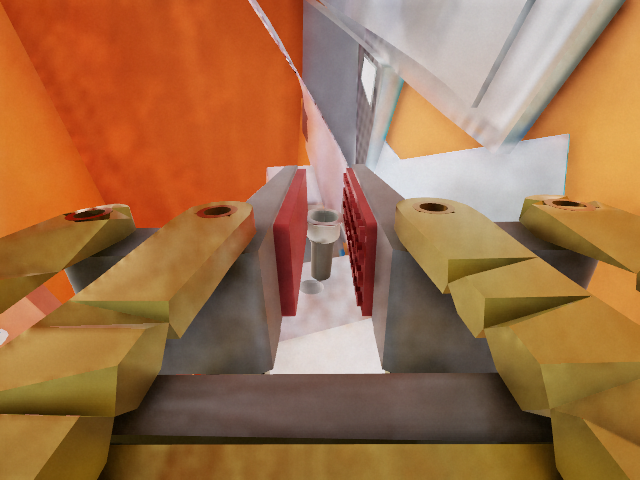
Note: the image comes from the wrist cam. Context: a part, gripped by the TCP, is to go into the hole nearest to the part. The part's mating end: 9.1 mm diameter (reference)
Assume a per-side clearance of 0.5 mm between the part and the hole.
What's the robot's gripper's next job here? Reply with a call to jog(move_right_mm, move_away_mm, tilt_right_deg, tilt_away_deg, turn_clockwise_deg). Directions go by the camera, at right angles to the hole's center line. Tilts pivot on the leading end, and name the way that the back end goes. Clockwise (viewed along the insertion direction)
jog(-3.7, -5.0, -1, 3, 0)
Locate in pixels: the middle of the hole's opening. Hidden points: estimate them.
(311, 286)
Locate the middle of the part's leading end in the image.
(320, 275)
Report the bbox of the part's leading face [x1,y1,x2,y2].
[310, 269, 330, 281]
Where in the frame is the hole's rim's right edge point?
(323, 287)
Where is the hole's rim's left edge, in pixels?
(298, 286)
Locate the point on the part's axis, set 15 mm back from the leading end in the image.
(322, 244)
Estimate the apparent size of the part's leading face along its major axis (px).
20 px
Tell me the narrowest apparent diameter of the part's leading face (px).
12 px
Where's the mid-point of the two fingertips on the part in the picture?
(325, 198)
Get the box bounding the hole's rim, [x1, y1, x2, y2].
[298, 279, 323, 294]
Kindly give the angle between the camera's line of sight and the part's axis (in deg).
54°
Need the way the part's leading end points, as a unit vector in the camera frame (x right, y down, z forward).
[-0.05, 0.87, 0.49]
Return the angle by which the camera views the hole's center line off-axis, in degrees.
55°
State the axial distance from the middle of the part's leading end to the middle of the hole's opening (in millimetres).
2 mm
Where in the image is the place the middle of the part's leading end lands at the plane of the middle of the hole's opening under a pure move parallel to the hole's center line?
(320, 280)
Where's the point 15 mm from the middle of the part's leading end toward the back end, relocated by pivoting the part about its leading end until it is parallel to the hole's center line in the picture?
(321, 243)
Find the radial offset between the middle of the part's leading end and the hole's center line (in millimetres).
6 mm
